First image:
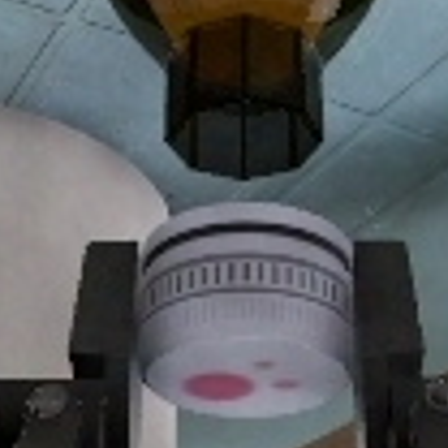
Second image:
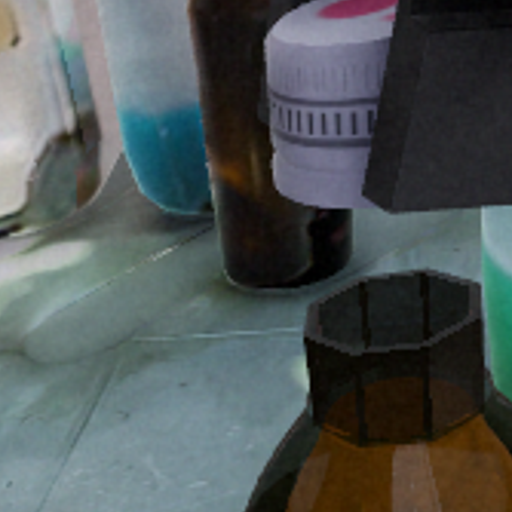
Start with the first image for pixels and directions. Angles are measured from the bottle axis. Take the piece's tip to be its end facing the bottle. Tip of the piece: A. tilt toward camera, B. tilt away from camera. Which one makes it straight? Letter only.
A

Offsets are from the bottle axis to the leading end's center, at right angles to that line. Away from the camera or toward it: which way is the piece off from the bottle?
toward
